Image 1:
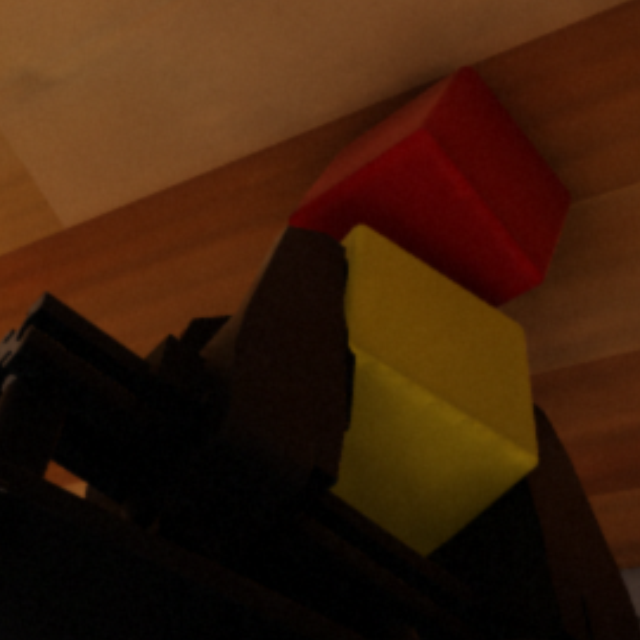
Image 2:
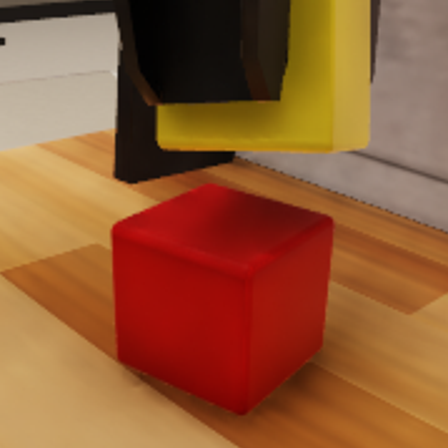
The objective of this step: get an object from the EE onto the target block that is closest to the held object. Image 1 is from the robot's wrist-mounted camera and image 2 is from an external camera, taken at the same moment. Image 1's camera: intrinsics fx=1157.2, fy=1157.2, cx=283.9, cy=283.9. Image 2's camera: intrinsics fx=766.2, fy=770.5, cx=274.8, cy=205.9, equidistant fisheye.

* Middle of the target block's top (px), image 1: (409, 254)
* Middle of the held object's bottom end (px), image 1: (382, 337)
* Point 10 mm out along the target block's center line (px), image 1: (391, 288)
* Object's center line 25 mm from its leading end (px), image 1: (376, 454)
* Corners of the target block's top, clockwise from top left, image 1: (281, 224), (422, 130), (546, 285), (398, 362)
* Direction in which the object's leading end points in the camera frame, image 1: [0.10, -0.57, 0.82]
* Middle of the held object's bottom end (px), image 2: (269, 148)
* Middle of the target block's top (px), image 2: (226, 217)
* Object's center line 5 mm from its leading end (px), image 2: (270, 119)
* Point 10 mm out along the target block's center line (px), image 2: (228, 163)
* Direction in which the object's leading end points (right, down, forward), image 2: [-0.01, 0.99, 0.11]
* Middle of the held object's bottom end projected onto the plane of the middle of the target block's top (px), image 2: (265, 216)
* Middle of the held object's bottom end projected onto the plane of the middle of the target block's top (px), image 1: (405, 292)
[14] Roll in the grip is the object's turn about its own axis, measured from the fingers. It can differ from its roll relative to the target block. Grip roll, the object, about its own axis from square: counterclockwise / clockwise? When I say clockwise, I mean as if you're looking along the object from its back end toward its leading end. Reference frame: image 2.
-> Counterclockwise
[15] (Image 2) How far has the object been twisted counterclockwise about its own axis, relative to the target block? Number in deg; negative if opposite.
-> 12.8
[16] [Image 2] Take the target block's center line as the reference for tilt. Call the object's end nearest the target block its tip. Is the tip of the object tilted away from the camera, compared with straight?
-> No
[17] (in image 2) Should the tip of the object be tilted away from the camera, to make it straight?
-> Yes
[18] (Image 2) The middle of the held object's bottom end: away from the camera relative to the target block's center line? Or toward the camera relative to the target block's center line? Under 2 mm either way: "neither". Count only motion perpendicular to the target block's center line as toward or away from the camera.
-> neither
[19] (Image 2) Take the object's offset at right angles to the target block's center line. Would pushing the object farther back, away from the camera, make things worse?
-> Yes
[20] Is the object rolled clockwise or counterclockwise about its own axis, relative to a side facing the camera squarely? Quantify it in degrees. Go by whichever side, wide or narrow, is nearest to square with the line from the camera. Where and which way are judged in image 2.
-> Clockwise, 18.5°
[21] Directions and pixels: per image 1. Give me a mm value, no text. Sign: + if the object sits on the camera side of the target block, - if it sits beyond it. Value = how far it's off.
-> -6.8
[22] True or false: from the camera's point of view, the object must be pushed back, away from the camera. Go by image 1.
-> False
